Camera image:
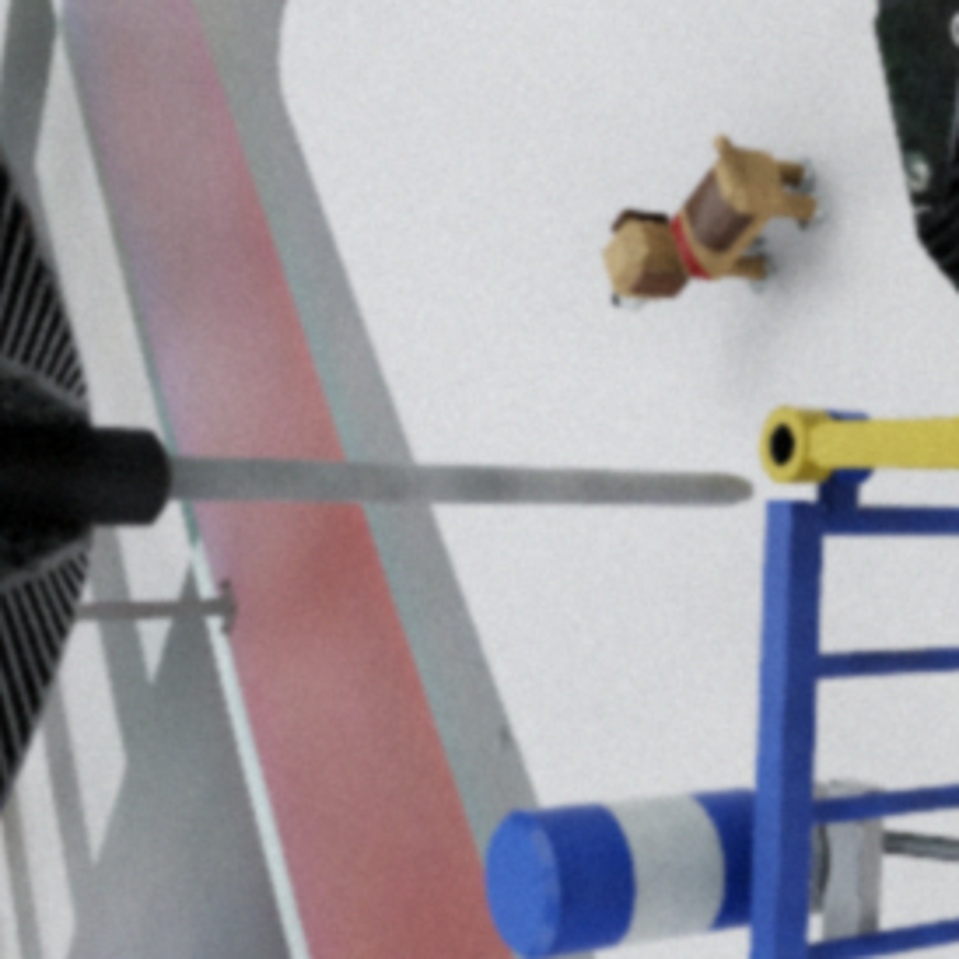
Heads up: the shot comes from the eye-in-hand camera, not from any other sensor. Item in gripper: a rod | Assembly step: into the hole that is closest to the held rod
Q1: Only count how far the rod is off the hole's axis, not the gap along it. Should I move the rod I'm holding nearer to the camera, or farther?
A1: I should move it farther.
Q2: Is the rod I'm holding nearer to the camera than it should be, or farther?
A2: It's nearer than it should be.
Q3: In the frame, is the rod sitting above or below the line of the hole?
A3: Below
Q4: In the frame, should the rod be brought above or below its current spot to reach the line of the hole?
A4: Above
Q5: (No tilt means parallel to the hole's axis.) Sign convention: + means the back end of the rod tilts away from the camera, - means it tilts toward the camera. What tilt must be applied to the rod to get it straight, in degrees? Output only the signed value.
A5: +9
